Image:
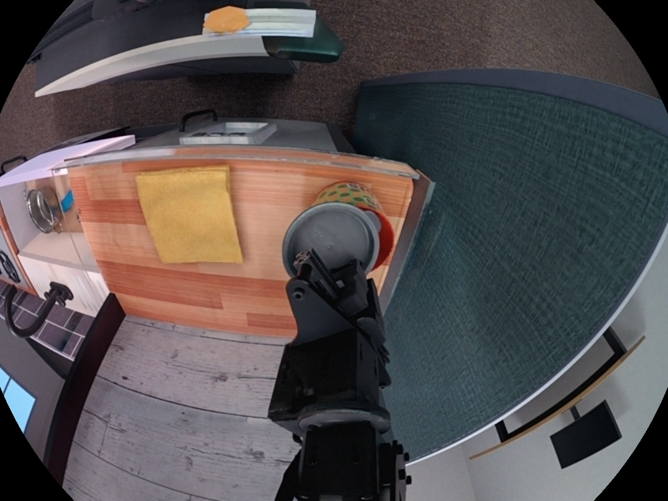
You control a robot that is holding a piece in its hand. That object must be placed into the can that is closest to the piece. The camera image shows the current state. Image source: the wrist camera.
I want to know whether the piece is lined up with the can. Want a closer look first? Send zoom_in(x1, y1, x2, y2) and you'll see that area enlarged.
zoom_in(220, 100, 450, 330)
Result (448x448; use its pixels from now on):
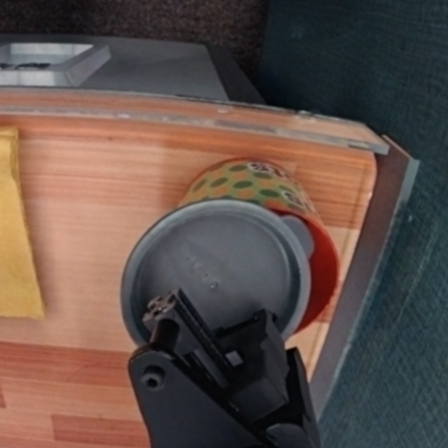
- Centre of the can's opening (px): x=259, y=282
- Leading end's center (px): x=215, y=288
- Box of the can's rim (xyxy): [177, 208, 337, 344]
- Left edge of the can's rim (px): x=179, y=296
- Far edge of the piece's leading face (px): x=230, y=353
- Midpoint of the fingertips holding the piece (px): x=256, y=344
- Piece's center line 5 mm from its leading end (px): x=218, y=293
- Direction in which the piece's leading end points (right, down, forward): [-0.23, -0.40, 0.89]
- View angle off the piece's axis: 26.6°
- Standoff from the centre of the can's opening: 12.6 mm
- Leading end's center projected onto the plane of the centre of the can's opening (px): x=212, y=268

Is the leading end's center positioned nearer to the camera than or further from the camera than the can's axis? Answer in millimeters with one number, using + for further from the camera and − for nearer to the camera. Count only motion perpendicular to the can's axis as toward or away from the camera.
-9.6

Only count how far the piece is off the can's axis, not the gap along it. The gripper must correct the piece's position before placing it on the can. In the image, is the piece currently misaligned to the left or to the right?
To the left

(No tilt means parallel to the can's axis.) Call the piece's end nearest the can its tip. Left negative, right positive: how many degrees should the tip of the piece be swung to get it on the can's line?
11.0°

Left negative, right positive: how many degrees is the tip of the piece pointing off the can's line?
-11.0°

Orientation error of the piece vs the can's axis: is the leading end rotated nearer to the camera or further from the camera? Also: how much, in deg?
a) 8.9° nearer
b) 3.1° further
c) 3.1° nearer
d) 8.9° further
d

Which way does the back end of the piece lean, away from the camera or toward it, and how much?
Toward the camera, 8.9 degrees.
